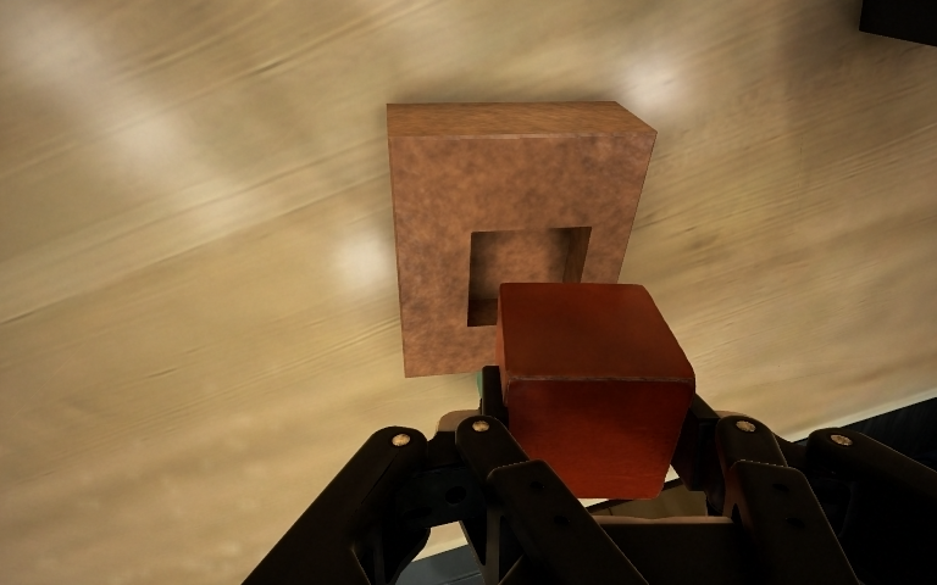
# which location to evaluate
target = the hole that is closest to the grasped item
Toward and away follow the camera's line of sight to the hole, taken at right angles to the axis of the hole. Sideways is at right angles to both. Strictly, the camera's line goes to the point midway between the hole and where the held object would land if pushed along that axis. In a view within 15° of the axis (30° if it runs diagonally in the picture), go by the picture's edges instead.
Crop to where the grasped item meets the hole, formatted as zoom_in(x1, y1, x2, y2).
zoom_in(370, 120, 730, 480)
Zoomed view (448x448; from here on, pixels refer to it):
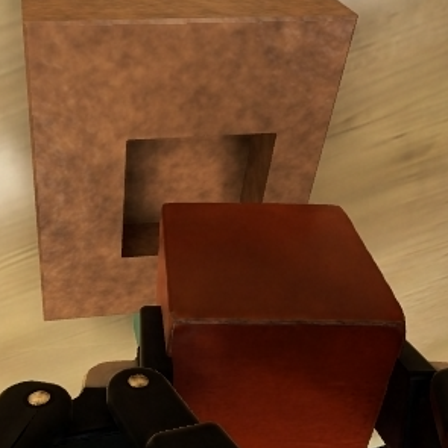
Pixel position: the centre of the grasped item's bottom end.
[241, 273]
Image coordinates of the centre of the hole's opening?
[194, 198]
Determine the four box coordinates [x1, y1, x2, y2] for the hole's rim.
[121, 132, 277, 258]
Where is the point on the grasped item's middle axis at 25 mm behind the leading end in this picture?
[255, 329]
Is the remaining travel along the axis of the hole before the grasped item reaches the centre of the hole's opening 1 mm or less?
No
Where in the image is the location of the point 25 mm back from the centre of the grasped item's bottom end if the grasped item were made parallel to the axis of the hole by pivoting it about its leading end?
[269, 335]
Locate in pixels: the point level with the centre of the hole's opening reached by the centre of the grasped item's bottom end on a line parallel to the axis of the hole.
[205, 194]
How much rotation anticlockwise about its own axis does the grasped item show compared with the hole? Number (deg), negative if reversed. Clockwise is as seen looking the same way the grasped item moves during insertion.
1.0
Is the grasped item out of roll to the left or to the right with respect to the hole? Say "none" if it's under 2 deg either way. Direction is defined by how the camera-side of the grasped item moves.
none
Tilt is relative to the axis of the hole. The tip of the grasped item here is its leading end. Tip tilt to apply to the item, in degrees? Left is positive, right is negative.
+6.1°
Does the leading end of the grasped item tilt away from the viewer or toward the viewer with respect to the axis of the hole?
Away
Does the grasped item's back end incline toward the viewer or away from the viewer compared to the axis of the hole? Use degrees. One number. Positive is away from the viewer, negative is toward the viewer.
-8.9
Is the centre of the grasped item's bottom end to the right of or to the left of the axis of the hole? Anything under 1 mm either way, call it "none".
Right
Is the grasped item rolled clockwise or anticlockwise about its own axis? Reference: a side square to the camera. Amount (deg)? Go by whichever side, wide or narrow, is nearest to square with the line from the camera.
Clockwise, 17.7 deg
